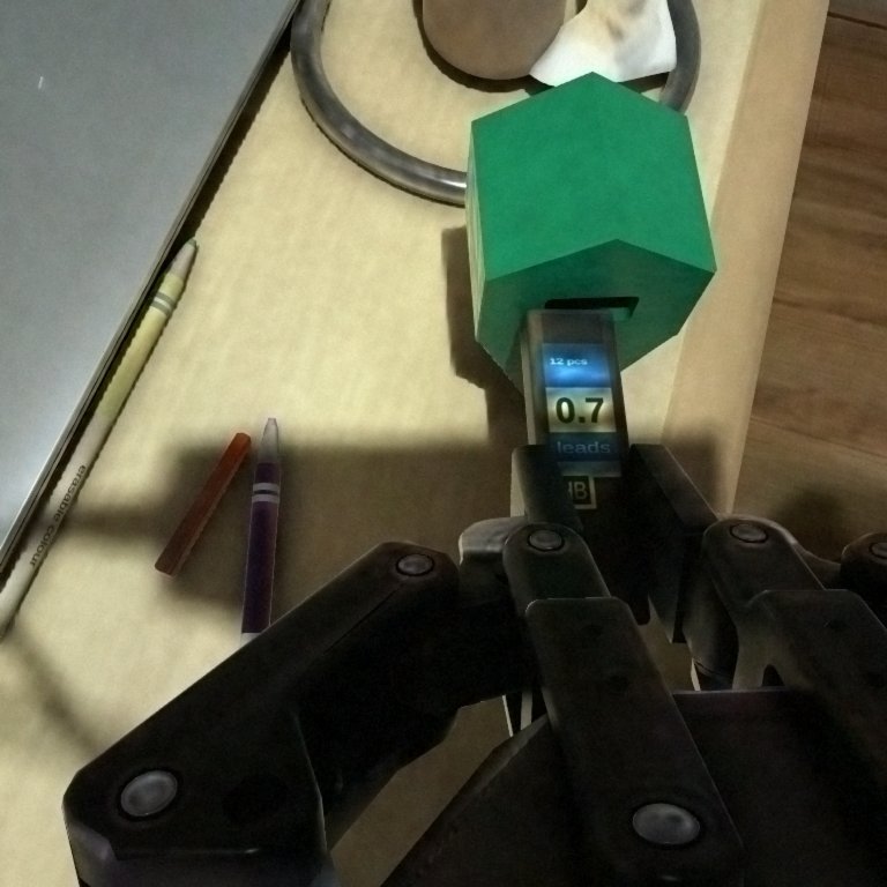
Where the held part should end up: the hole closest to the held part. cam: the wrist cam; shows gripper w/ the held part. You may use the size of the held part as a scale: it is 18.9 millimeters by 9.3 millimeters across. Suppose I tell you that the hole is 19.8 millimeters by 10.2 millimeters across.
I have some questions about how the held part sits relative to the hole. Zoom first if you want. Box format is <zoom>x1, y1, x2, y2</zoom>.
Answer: <zoom>390, 180, 790, 580</zoom>
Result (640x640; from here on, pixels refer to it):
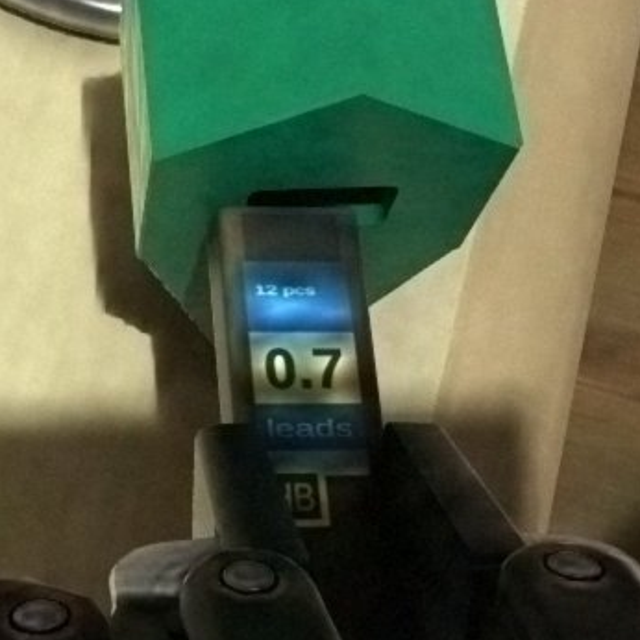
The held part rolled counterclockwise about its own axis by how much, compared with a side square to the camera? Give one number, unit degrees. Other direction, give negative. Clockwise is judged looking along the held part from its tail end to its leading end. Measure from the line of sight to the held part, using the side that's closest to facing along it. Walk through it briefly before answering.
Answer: Across its leading end, its midline runs from (210, 218) to (349, 220)
Square to the camera, that would run from (209, 228) to (351, 210)
So it's rolled about 16° clockwise
Answer: -16
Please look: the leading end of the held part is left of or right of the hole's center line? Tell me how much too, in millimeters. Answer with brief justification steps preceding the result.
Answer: Leading end at (280, 219), hole at (318, 207)
Gap along the axis ≈ 0.8 mm
Pushed straight in, it lands at (279, 214)
Its miss has a component of 39.7 px left
Scale that way ≈ 7.64 px/mm
Offset = 39.7 / 7.64 = 5.2 mm
Answer: 5.2 mm left
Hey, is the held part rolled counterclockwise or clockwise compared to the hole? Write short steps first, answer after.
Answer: Across its leading end, its midline runs from (210, 218) to (349, 220)
Matched to the hole, that would run from (209, 221) to (350, 218)
So it's rolled about 4° clockwise
Answer: Clockwise
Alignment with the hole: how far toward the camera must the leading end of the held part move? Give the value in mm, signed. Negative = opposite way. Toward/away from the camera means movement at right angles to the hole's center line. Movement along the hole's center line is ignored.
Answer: 0.1
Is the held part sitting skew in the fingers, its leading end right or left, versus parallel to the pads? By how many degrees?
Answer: 1° left
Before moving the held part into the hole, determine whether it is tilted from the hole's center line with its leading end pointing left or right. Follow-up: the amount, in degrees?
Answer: 1° right
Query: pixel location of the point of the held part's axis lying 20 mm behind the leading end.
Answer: (294, 358)
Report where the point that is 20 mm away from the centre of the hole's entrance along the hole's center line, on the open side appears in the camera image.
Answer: (336, 346)
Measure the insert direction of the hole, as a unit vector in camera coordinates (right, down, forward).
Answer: [-0.06, -0.94, 0.35]
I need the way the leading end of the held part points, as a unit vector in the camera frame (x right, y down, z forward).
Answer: [-0.04, -0.94, 0.34]
